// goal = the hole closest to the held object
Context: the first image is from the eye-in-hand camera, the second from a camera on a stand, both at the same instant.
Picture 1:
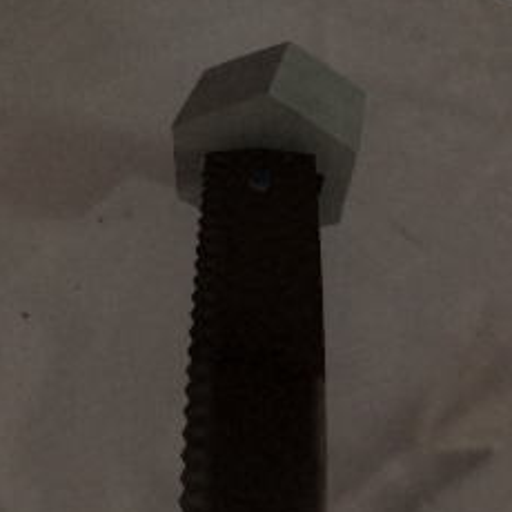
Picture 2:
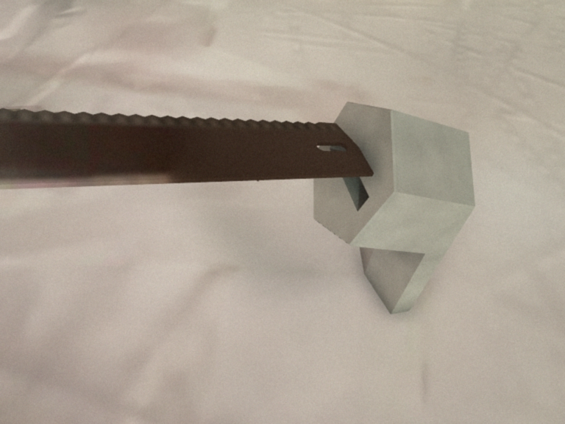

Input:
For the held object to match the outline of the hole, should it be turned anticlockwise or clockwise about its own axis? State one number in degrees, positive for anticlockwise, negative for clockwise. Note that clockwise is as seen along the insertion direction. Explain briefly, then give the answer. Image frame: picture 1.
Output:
Across its leading end, its midline runs from (220, 149) to (300, 150)
Matched to the hole, that would run from (220, 148) to (300, 152)
So it's rolled about 3° anticlockwise
Answer: -3

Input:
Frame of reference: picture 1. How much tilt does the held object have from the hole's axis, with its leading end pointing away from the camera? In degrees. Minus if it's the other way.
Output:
-3

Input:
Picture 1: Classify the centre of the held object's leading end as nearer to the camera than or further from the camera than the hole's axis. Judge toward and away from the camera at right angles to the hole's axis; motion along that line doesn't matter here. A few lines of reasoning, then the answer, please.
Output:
Picture 1: leading end at (260, 149), hole at (260, 174)
Picture 2: leading end at (358, 148), hole at (347, 170)
Let g be the gap along the axis, d the offset away from picture 1's camera, and s the offset to the right in picture 1
s ≈ -2.0 mm
In picture 1 it looks -6.3 mm out along the axis: 0.62 g + 0.79 d + 0.01 s = -6.3
In picture 2 it looks -7.7 mm across the axis (down is positive): 0.68 d + 0.74 s = -7.7
Solving: g = 1.5 mm, d = -9.1 mm
Answer: Nearer

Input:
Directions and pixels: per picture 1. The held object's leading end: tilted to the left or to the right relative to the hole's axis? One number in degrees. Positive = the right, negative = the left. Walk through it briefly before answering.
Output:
Leading end at (260, 149)
50 mm back along its center line: (257, 311)
If it were straight, that would be at (213, 293)
The difference has a component of 47.6 px to the right
At about 5.24 px/mm, that's 47.6 / 5.24 = 9.1 mm
Its rear end leans asin(9.1 / 50) = 10° that way, so its leading end points to the left
Answer: -10
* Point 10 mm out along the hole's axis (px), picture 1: (253, 196)
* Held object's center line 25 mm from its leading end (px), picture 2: (292, 148)
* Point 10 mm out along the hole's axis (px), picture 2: (323, 165)
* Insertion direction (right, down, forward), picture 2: [0.88, 0.12, 0.45]
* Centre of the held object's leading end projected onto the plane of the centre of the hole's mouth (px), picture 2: (361, 149)
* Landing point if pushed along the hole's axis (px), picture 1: (261, 146)

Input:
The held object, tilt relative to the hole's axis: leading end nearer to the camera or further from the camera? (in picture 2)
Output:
Further

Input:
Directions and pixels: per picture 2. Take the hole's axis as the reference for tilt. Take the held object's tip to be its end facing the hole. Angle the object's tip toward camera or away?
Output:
toward
